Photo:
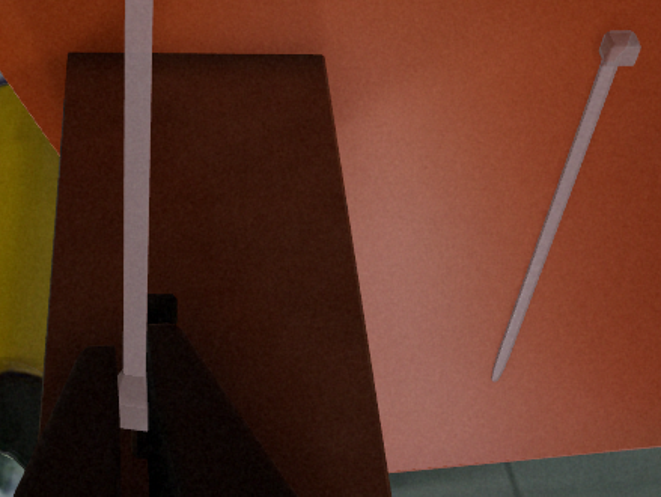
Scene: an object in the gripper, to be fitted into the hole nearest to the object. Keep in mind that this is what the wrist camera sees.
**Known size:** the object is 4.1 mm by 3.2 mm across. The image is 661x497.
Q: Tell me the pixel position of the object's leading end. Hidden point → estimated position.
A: (132, 419)
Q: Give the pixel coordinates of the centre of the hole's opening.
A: (155, 439)
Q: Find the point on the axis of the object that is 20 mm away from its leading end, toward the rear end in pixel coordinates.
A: (134, 270)
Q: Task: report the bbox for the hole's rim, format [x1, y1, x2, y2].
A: [131, 419, 179, 460]
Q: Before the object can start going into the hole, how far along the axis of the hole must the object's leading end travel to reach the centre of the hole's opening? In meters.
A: 0.011 m
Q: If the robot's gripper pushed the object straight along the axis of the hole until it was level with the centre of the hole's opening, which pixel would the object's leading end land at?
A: (133, 468)
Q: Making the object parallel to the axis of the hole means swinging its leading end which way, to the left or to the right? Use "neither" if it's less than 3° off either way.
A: neither
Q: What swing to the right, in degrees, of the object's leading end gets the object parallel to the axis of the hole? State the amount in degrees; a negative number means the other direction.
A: 1
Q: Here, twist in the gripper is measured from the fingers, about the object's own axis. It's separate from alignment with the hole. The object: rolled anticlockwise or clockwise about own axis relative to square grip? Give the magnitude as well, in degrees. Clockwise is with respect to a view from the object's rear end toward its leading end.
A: 9° clockwise
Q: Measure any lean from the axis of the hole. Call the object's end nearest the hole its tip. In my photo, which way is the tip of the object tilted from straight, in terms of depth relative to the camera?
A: Toward the camera
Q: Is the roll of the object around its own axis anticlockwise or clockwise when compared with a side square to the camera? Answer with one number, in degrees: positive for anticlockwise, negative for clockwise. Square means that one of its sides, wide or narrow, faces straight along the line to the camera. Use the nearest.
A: -6
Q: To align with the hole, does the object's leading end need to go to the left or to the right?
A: right
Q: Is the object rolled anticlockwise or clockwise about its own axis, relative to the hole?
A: clockwise
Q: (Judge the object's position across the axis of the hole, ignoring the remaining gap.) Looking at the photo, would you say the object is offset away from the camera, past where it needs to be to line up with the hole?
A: No
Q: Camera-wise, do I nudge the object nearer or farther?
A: farther
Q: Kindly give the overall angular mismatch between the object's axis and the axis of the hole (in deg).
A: 12
